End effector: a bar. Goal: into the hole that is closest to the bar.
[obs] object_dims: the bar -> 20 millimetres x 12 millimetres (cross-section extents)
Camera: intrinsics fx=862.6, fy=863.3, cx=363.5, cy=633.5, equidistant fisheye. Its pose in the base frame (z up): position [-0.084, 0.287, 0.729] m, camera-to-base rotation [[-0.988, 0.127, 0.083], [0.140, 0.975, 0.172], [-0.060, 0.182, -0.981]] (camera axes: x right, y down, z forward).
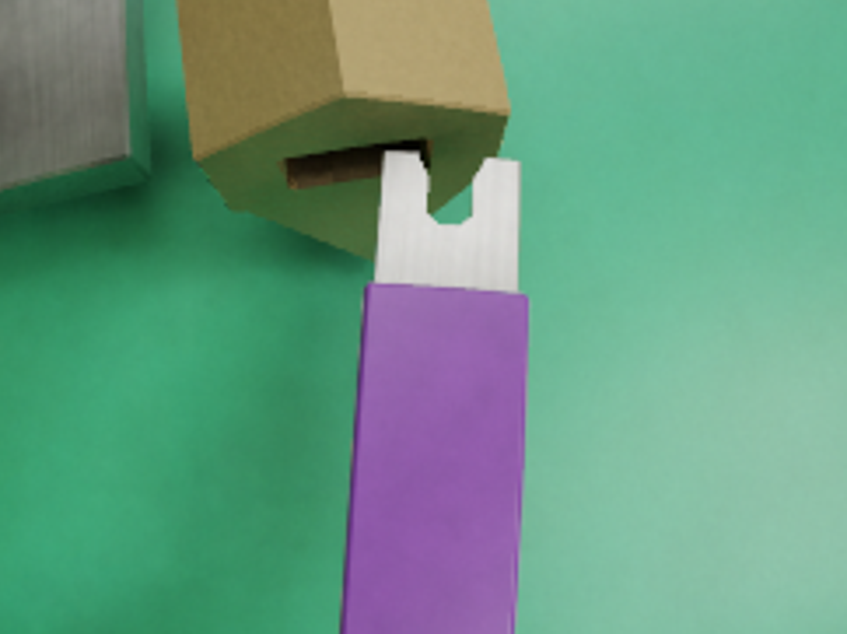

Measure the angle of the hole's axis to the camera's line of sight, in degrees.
69
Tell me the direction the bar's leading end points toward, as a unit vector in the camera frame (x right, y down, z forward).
[0.07, -1.00, 0.00]
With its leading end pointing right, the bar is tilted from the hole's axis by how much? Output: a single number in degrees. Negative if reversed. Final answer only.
11
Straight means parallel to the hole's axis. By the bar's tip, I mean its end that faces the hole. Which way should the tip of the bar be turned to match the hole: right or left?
Left
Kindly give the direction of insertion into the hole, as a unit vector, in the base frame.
[0.00, -1.00, 0.00]
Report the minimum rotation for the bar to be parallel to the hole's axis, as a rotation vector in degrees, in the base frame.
[-11, 0, 11]
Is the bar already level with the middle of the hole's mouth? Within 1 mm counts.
no
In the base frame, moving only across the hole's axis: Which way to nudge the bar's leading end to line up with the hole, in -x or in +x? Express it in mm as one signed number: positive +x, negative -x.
12.5
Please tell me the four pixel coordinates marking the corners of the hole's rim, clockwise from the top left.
[275, 160], [433, 136], [431, 170], [289, 190]
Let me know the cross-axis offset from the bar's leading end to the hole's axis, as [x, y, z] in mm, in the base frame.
[12.5, 0.0, -11.5]
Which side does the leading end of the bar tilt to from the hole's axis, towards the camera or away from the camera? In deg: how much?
11 deg away
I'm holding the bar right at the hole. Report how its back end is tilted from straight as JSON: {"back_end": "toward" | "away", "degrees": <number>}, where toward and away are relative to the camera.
{"back_end": "toward", "degrees": 11}
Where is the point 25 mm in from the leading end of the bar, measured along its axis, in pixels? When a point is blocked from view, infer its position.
[443, 331]
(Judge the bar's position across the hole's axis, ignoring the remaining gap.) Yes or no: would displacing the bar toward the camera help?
No
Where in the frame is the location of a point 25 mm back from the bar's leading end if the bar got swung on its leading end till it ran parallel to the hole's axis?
[480, 339]
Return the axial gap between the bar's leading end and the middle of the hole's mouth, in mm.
5.8
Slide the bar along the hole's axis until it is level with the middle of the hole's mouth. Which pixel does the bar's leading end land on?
[444, 123]
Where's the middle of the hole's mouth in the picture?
[357, 164]
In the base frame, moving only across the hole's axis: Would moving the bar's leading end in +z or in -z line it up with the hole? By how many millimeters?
11.5 mm -z
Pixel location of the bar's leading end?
[451, 161]
